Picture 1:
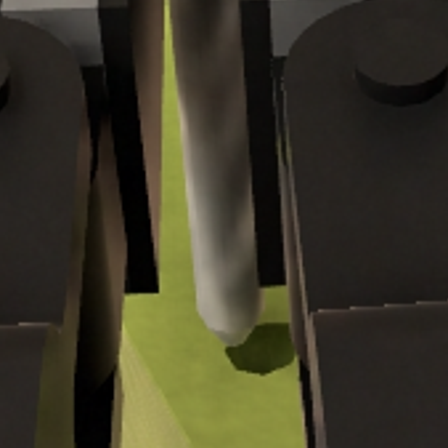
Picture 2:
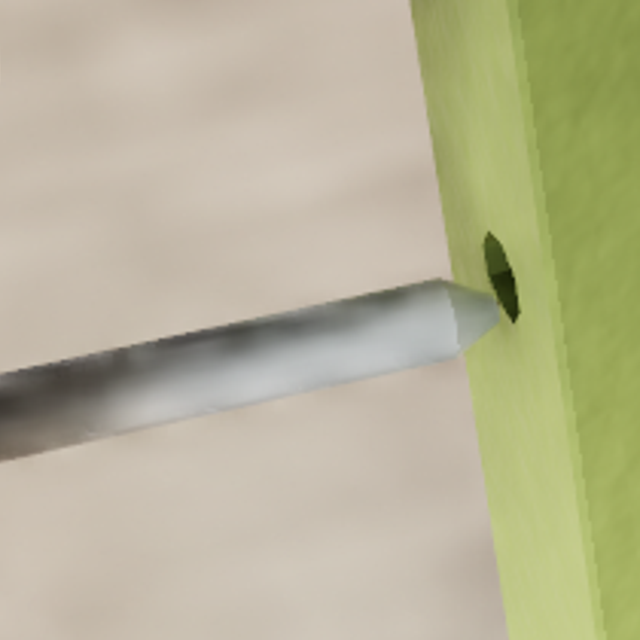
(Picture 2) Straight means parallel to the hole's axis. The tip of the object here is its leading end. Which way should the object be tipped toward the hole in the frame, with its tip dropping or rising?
rising
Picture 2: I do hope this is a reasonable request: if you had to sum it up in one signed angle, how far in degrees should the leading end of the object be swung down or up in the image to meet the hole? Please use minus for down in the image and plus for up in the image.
+4°
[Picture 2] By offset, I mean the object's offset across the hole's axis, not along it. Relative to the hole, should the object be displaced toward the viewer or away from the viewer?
Away from the viewer
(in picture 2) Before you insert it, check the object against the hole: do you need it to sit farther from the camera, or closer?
Farther
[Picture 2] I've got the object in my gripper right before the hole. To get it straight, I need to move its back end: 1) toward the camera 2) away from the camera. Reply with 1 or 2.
1
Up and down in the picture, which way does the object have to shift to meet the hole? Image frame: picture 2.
Up
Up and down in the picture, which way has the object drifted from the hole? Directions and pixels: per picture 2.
Down
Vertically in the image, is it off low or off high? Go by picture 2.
Low
